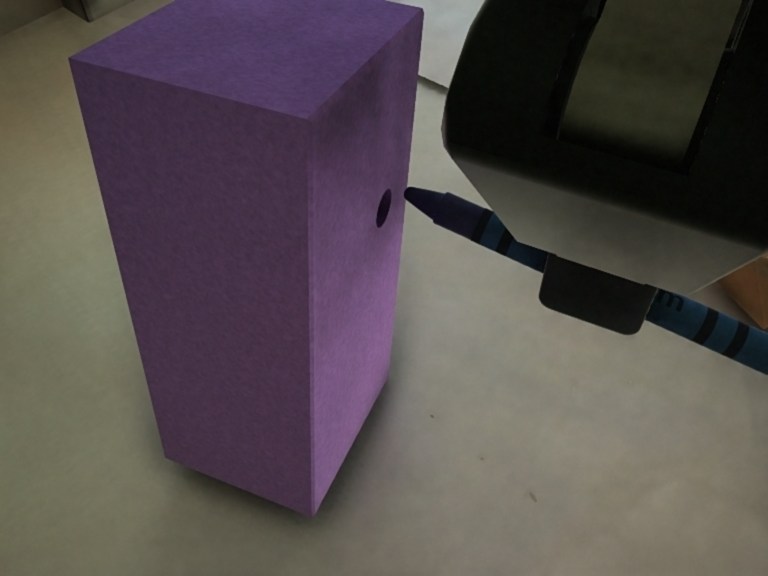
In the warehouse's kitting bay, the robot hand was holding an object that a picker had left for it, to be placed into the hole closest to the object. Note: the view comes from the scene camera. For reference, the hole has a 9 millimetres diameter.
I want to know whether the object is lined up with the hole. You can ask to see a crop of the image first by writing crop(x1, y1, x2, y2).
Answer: crop(350, 50, 570, 270)
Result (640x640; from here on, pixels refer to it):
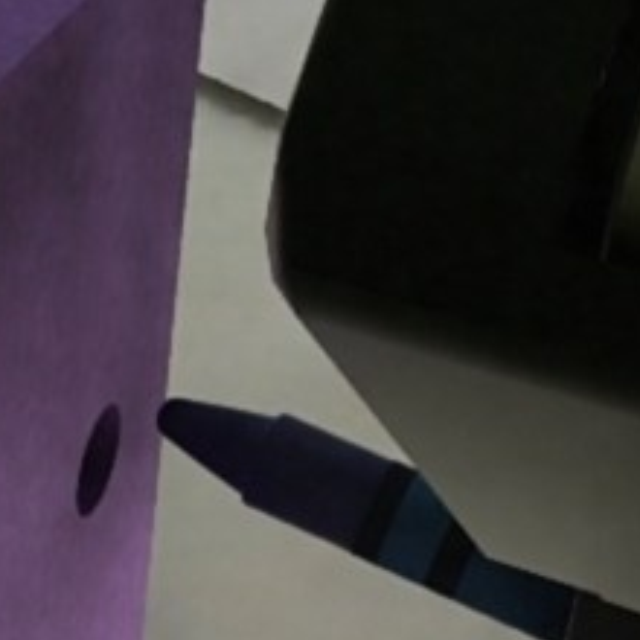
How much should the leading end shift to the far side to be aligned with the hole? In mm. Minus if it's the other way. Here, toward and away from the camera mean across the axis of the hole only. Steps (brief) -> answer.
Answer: Leading end at x=159, y=411, hole at x=98, y=460
Gap along the axis ≈ 2.6 mm
Pushed straight in, it lands at x=128, y=402
Its miss has a component of 12.8 px to the far side
Scale that way ≈ 3.43 px/mm
Offset = 12.8 / 3.43 = 3.7 mm
So: -3.7
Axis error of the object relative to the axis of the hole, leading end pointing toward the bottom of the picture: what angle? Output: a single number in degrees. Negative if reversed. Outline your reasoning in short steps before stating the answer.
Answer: Leading end at x=159, y=411
30 mm back along its center line: x=512, y=570
If it were straight, that would be at x=533, y=513
The difference has a component of 60.1 px toward the bottom of the picture
At about 13.39 px/mm, that's 60.1 / 13.39 = 4.5 mm
Its rear end leans asin(4.5 / 30) = 9° that way, so its leading end points toward the top of the picture
So: -9
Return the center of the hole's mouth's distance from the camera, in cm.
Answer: 16.0 cm
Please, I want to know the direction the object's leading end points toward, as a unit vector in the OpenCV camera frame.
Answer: [-0.89, -0.43, 0.17]
